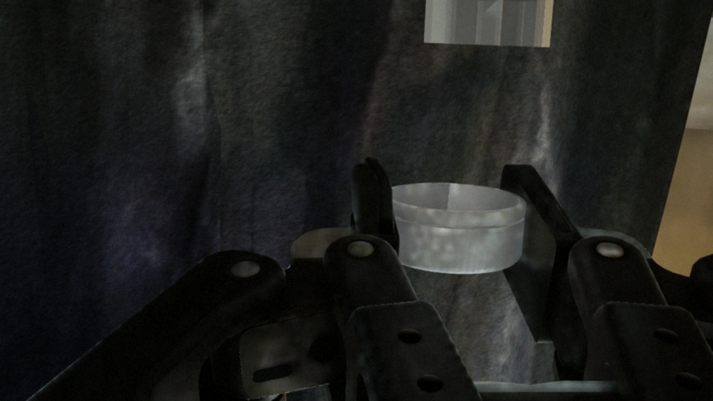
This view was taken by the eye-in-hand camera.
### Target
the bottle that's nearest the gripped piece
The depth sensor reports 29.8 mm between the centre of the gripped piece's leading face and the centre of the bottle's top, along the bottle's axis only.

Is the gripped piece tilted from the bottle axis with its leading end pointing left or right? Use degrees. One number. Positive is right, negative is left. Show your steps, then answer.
Leading end at [453, 196]
10 mm back along its center line: [450, 244]
If it were straight, that would be at [450, 244]
The difference has a component of 0.1 px right
At about 4.98 px/mm, that's 0.1 / 4.98 = 0.0 mm
Its back end leans asin(0.0 / 10) = 0° that way
=> 0
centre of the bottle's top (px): [487, 45]
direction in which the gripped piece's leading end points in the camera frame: [0.03, -0.98, -0.21]
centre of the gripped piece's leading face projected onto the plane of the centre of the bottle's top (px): [462, 44]
